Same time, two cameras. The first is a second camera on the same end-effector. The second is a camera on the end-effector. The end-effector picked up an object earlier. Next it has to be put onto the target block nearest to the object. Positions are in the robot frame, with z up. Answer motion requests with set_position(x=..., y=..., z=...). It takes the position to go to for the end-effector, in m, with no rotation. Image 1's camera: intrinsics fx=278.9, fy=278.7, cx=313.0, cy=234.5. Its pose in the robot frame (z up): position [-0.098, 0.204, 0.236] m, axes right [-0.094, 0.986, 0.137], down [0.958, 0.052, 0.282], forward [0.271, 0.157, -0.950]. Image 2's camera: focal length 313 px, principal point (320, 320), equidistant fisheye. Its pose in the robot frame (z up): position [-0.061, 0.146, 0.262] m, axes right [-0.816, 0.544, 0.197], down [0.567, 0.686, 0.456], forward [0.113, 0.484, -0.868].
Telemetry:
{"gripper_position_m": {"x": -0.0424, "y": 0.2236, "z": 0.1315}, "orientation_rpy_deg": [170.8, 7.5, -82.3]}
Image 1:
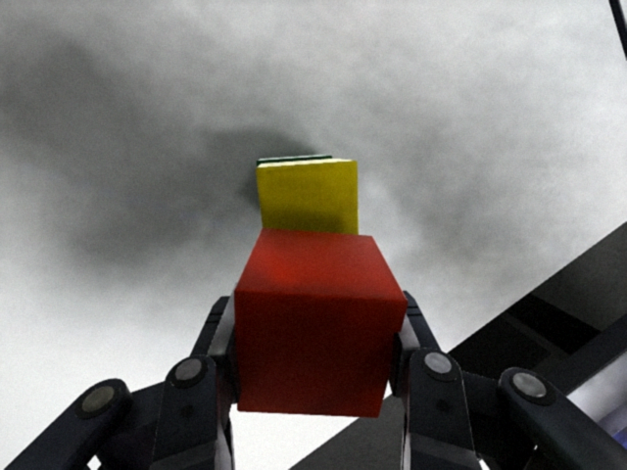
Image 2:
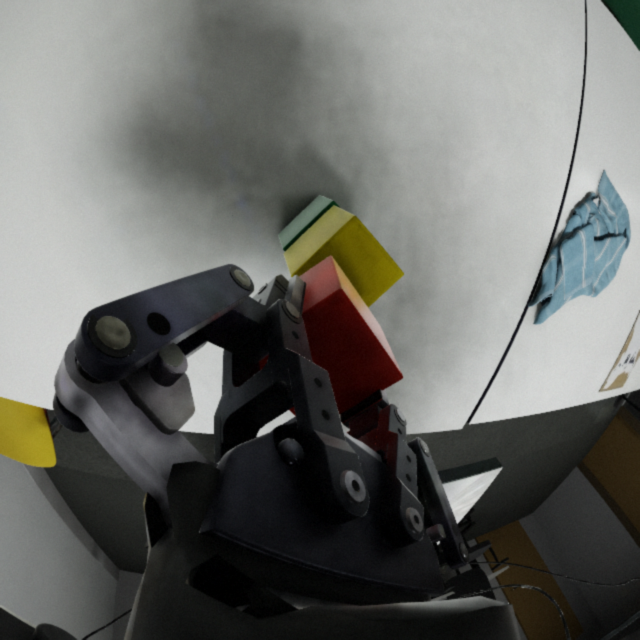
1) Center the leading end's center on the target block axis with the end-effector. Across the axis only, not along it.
set_position(x=-0.0701, y=0.2221, z=0.1315)

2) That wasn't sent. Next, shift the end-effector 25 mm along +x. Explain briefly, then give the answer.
Now at {"x": -0.0424, "y": 0.2236, "z": 0.1315}
Move by {"x": 0.0250, "y": 0.0000, "z": 0.0000}
x: -0.0424 + 0.0250 = -0.0174
y: 0.2236 + 0.0000 = 0.2236
z: 0.1315 + 0.0000 = 0.1315
=> set_position(x=-0.0174, y=0.2236, z=0.1315)
